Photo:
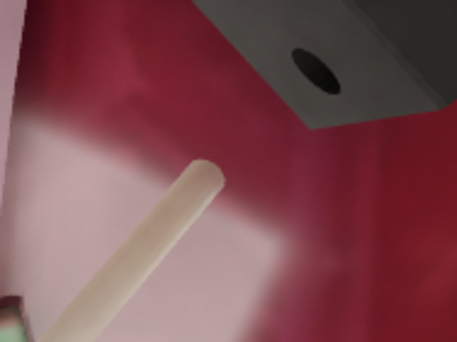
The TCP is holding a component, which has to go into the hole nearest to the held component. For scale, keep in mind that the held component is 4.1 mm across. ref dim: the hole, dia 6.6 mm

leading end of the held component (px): (209,172)
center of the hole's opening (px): (315,71)
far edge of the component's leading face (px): (201,181)
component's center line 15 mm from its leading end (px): (129,265)
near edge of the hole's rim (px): (324,63)
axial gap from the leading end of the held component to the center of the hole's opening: 15 mm
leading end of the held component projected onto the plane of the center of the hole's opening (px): (315,72)
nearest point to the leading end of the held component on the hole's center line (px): (209,171)

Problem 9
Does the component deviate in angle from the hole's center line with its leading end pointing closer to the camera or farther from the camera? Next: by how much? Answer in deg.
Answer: 25 degrees farther

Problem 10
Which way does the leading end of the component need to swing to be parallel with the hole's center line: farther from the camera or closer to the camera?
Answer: closer
